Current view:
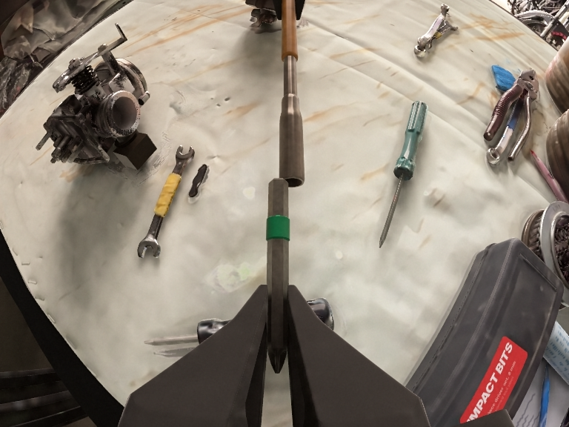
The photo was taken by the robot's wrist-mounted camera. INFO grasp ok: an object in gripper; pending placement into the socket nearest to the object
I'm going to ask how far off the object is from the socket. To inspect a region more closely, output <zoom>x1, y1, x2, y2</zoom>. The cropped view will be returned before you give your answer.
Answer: <zoom>240, 150, 340, 250</zoom>
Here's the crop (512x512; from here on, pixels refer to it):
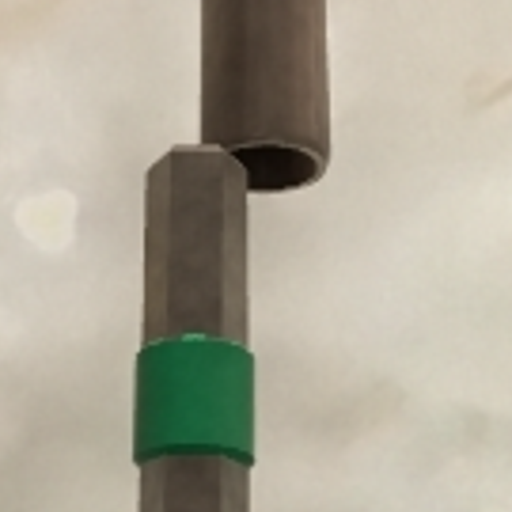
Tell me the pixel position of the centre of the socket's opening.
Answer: [265, 168]
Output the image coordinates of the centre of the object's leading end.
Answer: [196, 163]
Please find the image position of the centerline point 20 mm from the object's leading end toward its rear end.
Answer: [194, 371]
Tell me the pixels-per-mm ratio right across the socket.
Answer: 10.7
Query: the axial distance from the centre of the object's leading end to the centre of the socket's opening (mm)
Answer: 1.1
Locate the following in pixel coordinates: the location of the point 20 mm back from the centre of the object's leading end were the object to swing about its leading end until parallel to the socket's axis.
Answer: [195, 374]
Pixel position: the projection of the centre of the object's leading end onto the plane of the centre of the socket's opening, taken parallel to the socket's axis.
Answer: [197, 152]
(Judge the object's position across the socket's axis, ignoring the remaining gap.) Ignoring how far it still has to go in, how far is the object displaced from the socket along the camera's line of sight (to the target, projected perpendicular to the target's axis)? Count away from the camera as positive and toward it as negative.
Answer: -3.4 mm
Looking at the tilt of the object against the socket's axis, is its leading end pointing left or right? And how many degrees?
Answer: 0.1° right
